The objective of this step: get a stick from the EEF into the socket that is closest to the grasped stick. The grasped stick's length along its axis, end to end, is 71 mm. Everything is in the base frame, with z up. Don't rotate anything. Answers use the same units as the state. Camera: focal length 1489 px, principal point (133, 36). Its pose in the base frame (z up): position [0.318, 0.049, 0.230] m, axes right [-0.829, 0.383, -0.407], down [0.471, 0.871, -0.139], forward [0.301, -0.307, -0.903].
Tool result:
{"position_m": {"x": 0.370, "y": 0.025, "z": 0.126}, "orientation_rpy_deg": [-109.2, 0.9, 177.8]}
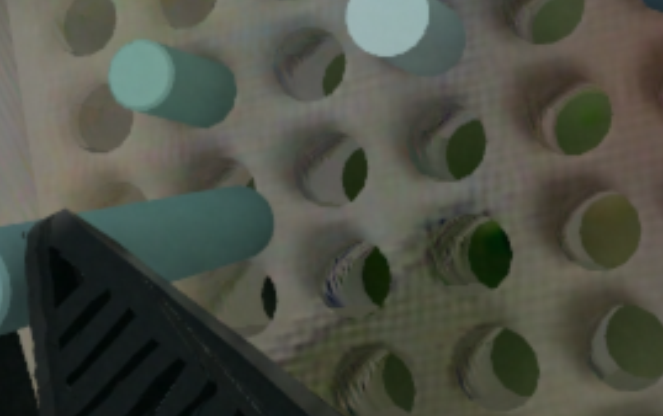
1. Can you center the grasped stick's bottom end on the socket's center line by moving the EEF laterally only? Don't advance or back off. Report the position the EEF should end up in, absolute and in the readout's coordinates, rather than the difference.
{"x": 0.371, "y": 0.021, "z": 0.126}

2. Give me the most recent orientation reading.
[-109.2, 0.9, 177.8]
